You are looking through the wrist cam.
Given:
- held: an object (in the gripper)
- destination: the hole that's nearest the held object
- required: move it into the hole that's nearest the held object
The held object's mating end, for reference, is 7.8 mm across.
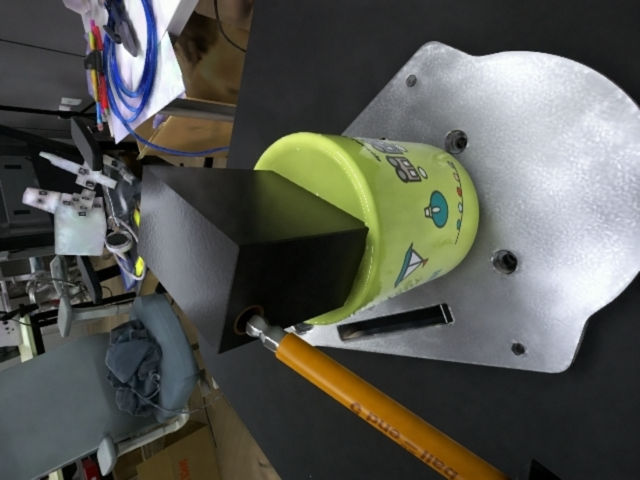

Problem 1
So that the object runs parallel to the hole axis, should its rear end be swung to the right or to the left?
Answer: Left
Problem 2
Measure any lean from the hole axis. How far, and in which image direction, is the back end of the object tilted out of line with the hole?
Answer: 11° to the right
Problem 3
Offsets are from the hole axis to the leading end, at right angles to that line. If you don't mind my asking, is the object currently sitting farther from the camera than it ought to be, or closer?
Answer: closer
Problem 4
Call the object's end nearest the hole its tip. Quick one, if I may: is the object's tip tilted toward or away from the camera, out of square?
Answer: Toward
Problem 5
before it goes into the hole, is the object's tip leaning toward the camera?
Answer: yes
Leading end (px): (251,321)
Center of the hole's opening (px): (249,319)
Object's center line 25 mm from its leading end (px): (325,372)
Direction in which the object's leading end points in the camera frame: [-0.83, -0.46, 0.31]
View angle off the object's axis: 69°
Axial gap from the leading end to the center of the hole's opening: 2.0 mm
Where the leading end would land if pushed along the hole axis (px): (247,317)
